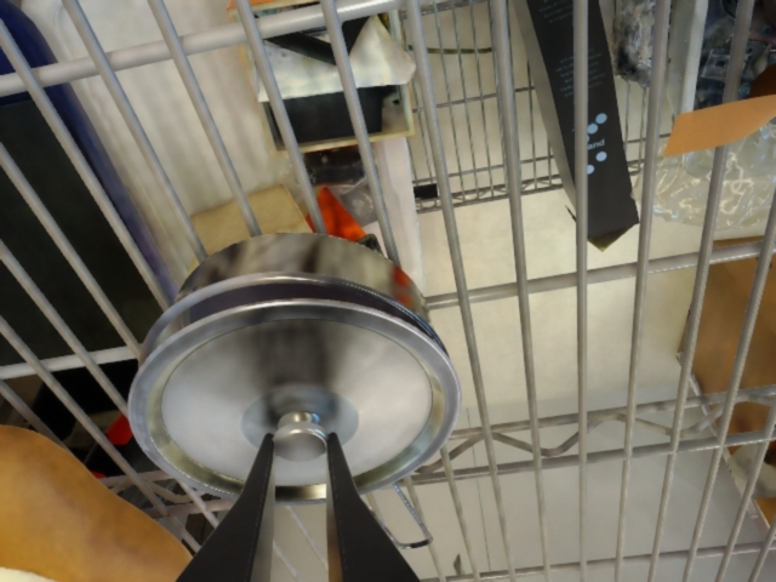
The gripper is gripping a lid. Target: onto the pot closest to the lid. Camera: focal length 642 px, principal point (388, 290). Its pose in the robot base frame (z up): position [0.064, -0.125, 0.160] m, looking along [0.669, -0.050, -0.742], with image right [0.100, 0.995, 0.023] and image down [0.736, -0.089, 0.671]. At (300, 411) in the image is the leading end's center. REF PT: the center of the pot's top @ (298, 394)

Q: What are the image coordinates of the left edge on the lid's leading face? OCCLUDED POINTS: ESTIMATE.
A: (155, 410)
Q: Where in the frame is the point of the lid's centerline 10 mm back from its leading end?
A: (300, 438)
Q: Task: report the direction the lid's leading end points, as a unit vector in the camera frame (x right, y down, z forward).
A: [-0.11, -0.67, 0.74]
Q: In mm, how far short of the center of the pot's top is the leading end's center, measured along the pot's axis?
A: 7.0 mm
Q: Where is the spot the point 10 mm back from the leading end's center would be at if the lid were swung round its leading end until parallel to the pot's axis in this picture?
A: (297, 438)
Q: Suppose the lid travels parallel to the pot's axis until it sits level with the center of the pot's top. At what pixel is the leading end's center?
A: (302, 393)
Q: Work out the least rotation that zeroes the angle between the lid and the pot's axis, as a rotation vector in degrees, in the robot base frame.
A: [5, -1, 0]
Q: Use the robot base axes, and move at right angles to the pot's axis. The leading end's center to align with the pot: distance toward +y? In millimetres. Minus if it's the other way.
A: -1.1
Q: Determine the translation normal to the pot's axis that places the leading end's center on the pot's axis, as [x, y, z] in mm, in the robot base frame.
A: [0.2, -1.1, 0.0]
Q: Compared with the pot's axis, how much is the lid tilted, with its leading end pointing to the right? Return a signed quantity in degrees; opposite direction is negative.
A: -4.9
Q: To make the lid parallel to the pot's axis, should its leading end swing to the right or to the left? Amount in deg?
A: right, 4.9 degrees
